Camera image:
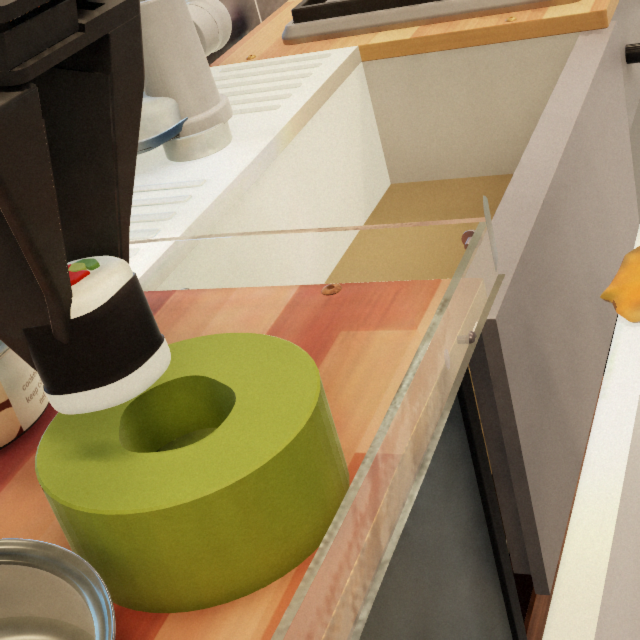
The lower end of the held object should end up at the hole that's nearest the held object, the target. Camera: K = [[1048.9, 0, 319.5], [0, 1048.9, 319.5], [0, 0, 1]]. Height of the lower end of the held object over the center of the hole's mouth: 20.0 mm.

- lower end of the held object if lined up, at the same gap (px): [153, 352]
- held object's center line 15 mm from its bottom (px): [92, 331]
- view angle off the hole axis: 59°
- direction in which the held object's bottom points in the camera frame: [0.30, 0.87, 0.40]
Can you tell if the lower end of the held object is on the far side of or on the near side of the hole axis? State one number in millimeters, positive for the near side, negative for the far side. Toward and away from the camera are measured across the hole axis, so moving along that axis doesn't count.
+6.6
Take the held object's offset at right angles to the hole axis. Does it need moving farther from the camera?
Yes.
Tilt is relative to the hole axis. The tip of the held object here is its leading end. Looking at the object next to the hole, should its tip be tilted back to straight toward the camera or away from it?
Its tip should be tilted back away from the camera.
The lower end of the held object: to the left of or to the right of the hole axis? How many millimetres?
12.3 mm left
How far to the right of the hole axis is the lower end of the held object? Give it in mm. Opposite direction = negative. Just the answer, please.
-12.3
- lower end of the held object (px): [114, 380]
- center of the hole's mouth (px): [176, 412]
